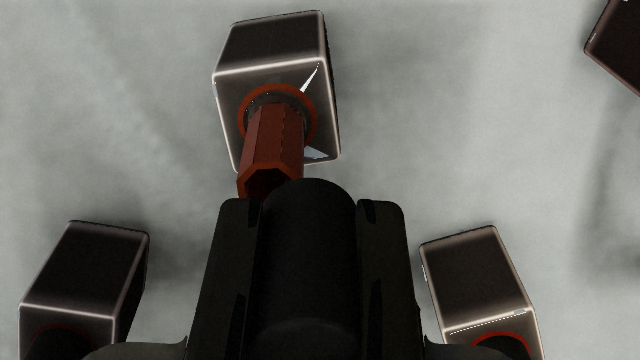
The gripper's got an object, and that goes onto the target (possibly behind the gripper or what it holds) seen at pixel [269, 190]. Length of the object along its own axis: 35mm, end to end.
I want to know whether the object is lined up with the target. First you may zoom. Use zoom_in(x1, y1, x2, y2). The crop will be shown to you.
zoom_in(100, 40, 420, 360)
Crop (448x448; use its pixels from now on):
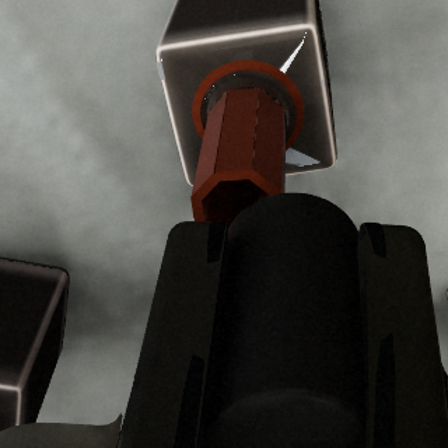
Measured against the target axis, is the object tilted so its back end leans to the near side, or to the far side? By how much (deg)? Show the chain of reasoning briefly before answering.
Leading end at (293, 251)
30 mm back along its center line: (291, 426)
If it were straight, that would be at (293, 423)
The difference has a component of 3.0 px to the far side
At about 8.17 px/mm, that's 3.0 / 8.17 = 0.4 mm
Its back end leans asin(0.4 / 30) = 1° that way, so its leading end points to the near side
Final answer: Far side, 1°
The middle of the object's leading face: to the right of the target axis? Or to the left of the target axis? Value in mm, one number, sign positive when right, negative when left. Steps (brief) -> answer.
Leading end at (293, 251), target at (237, 210)
Gap along the axis ≈ 10.1 mm
Pushed straight on, it lands at (292, 210)
Its miss has a component of 55.2 px right
Scale that way ≈ 7.58 px/mm
Offset = 55.2 / 7.58 = 7.3 mm
Final answer: 7.3
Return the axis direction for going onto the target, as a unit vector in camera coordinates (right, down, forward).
[-0.02, -0.48, 0.88]
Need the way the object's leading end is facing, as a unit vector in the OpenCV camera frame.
[-0.01, -0.49, 0.87]
